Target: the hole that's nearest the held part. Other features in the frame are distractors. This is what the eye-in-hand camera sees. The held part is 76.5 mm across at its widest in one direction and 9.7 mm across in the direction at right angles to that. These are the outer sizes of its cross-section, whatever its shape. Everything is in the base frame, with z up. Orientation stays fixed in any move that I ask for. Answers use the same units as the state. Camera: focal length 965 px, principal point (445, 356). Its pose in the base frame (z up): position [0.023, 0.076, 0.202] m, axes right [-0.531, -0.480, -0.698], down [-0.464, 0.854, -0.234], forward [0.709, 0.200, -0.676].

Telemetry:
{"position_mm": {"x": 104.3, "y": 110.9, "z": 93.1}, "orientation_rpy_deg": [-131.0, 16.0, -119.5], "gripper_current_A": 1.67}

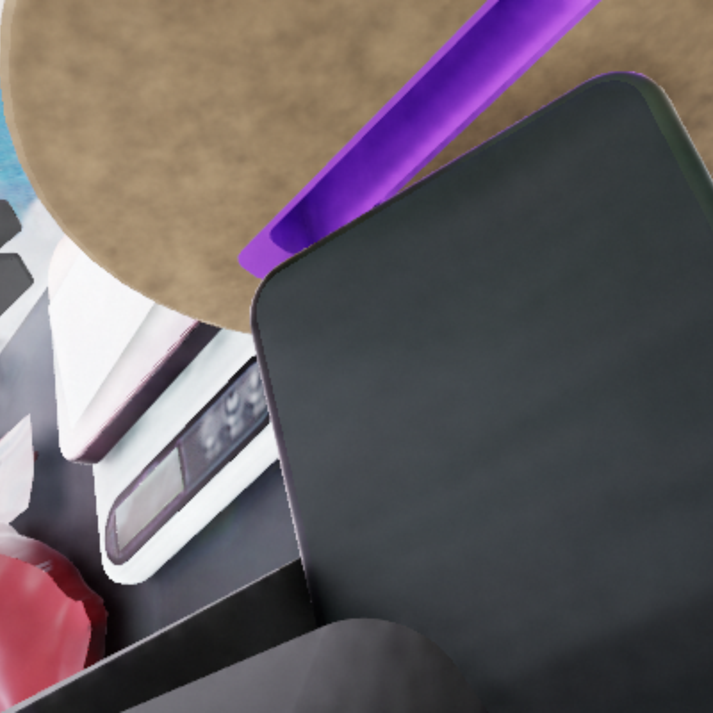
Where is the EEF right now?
{"x": 104.3, "y": 110.9, "z": 93.1}
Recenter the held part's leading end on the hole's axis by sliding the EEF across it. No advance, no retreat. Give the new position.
{"x": 102.1, "y": 106.8, "z": 93.7}
